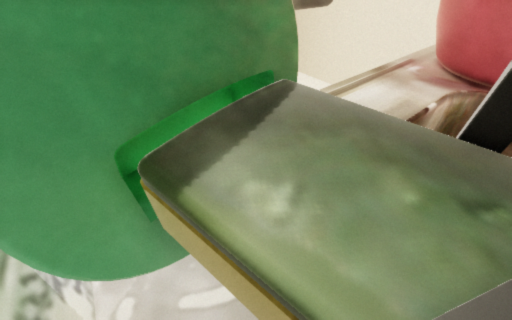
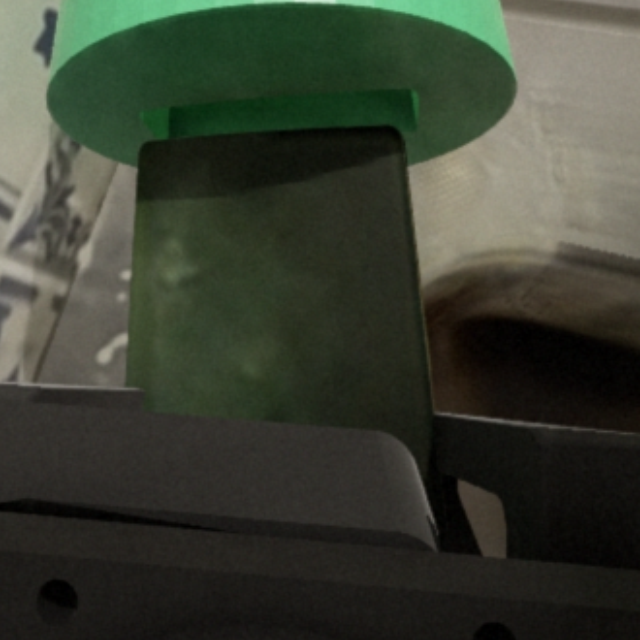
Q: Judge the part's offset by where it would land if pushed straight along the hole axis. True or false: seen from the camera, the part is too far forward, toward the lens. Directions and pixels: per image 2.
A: True

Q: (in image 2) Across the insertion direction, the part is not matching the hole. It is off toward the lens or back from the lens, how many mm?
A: Toward the lens, 2.1 mm.

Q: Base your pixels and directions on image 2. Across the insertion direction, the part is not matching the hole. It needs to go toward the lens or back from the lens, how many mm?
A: Back from the lens, 2.1 mm.

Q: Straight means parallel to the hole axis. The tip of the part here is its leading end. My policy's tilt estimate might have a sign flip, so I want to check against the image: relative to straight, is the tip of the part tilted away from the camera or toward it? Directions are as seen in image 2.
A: The tip is tilted toward the camera.

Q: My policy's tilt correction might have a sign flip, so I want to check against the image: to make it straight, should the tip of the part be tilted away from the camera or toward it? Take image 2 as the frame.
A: The tip should be tilted away from the camera.

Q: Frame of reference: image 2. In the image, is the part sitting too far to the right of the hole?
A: No

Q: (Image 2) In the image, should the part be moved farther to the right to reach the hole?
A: Yes
